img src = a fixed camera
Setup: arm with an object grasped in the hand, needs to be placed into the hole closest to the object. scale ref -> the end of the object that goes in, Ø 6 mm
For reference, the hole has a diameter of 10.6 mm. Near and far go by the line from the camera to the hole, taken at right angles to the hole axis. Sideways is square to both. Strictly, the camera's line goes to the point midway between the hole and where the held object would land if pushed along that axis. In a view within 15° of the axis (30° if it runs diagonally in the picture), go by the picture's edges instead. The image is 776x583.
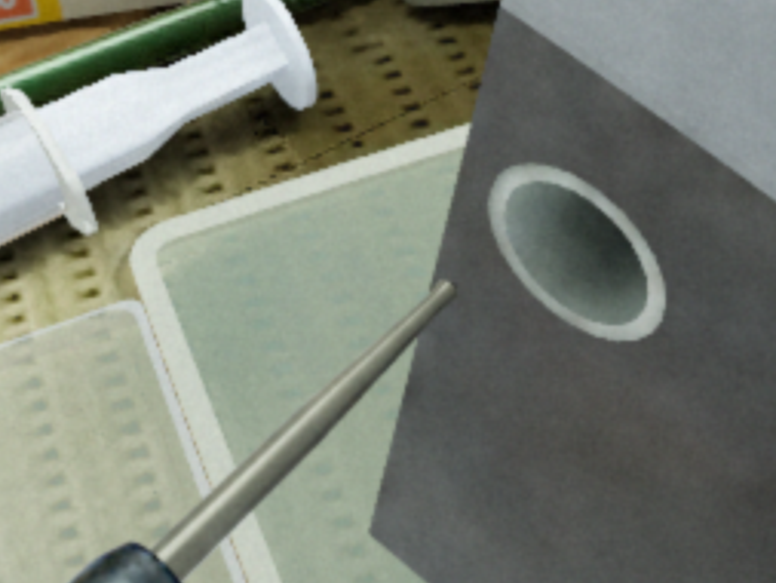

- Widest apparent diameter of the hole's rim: 179 px
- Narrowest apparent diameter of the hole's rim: 98 px
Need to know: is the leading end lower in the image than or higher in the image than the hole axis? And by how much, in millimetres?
3.7 mm higher
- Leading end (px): (454, 282)
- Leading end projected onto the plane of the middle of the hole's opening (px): (512, 228)
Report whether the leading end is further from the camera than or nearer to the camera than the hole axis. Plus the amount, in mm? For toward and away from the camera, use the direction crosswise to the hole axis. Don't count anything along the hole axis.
2.8 mm further
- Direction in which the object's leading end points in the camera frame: [0.65, -0.62, 0.44]
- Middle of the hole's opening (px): (574, 254)
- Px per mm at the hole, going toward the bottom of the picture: 17.0
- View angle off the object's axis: 60°
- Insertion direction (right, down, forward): [0.65, -0.61, 0.45]
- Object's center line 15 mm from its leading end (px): (282, 451)
